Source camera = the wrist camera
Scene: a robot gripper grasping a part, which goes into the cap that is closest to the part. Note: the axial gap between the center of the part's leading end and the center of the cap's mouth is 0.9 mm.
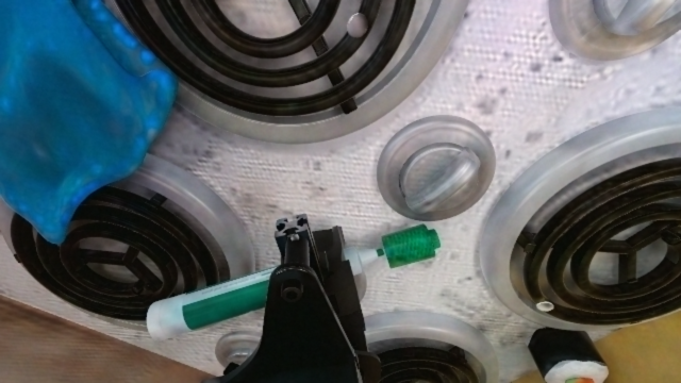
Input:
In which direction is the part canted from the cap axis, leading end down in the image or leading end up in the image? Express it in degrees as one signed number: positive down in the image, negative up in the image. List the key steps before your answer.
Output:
Leading end at (383, 251)
50 mm back along its center line: (287, 281)
If it were straight, that would be at (290, 277)
The difference has a component of 2.9 px down in the image
At about 2.03 px/mm, that's 2.9 / 2.03 = 1.4 mm
Its tail end leans asin(1.4 / 50) = 2° that way, so its leading end points up in the image
Answer: -2

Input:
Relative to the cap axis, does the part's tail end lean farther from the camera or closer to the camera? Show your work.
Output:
Leading end at (383, 251)
50 mm back along its center line: (287, 281)
If it were straight, that would be at (290, 277)
The difference has a component of 6.0 px closer to the camera
At about 0.65 px/mm, that's 6.0 / 0.65 = 9.2 mm
Its tail end leans asin(9.2 / 50) = 11° that way, so its leading end points farther from the camera
Answer: closer
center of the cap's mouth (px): (385, 252)
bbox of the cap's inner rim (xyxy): [381, 239, 389, 265]
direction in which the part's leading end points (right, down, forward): [0.96, -0.27, 0.10]
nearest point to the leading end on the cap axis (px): (383, 252)
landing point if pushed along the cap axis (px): (384, 251)
